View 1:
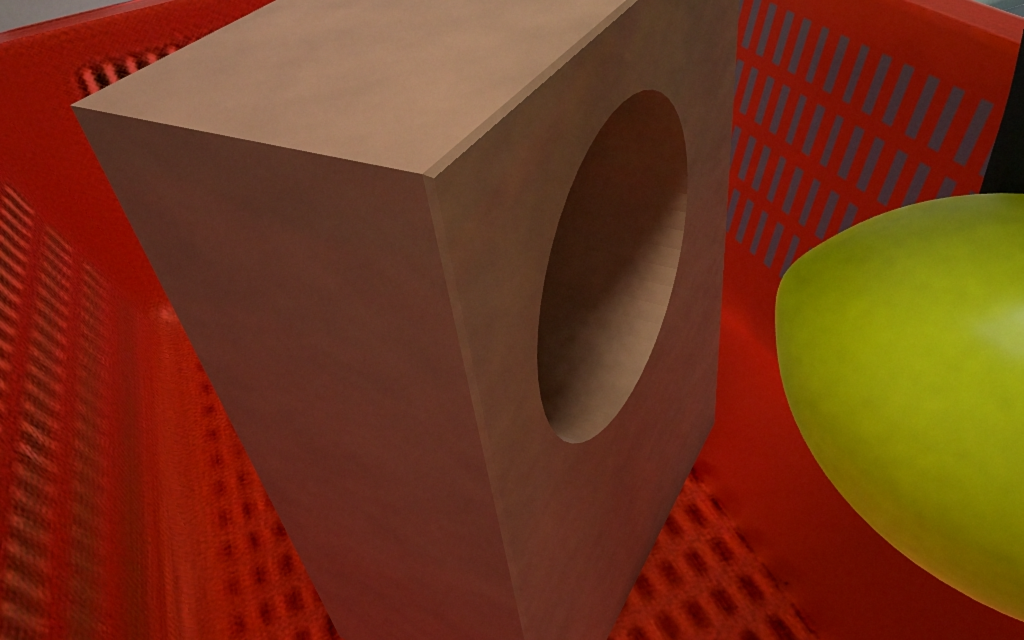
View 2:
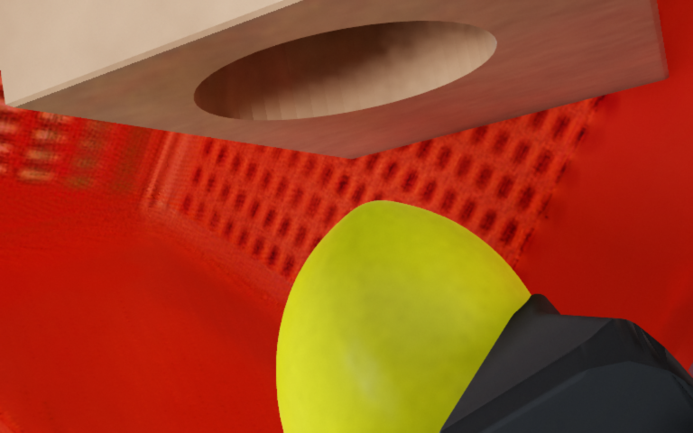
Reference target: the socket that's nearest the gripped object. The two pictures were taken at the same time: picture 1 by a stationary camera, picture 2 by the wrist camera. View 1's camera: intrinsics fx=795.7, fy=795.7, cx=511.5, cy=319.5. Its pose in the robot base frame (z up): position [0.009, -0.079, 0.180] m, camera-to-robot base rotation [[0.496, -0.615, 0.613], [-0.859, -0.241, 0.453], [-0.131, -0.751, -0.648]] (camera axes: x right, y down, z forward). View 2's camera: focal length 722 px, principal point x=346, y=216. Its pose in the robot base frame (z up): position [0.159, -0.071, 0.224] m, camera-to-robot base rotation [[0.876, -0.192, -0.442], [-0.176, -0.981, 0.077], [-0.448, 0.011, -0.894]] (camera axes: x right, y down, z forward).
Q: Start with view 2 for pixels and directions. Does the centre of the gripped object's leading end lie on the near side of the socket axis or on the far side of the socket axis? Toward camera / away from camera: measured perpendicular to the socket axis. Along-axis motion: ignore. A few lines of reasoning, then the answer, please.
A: View 2: leading end at x=369, y=202, socket at x=345, y=79
View 1: leading end at x=783, y=275, socket at x=623, y=272
Let g be the gap along the axis, d the offset away from view 2's camera, and s the offset to the right in view 2
s ≈ 0.3 mm
In view 2 it looks 22.5 mm out along the axis: 0.97 g + 0.26 d = 22.5
In view 1 it looks -4.9 mm across the axis (down is positive): 0.96 d - 0.28 s = -4.9
Solving: g = 24.5 mm, d = -5.0 mm
So: near side
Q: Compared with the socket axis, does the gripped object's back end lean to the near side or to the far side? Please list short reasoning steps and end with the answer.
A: If it were straight, the gripped object would be seen about 85° from end-on
It's seen about 102° from end-on
Its back end leans 102 - 85 = 17° to the far side, so its leading end points to the near side
So: far side
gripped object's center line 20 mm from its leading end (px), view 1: x=915, y=342
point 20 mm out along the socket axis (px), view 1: x=745, y=301
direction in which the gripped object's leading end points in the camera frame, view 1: [-0.83, -0.48, 0.27]
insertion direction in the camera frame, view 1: [-0.86, -0.24, 0.45]
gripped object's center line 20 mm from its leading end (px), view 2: x=396, y=303
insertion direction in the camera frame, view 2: [-0.18, -0.98, 0.08]
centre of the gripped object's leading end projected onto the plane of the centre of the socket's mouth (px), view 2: x=345, y=71
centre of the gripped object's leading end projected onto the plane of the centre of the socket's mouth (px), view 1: x=628, y=242
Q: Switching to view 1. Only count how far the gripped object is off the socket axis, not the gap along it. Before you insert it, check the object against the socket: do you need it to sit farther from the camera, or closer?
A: Farther
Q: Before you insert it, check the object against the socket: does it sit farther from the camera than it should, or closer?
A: Closer
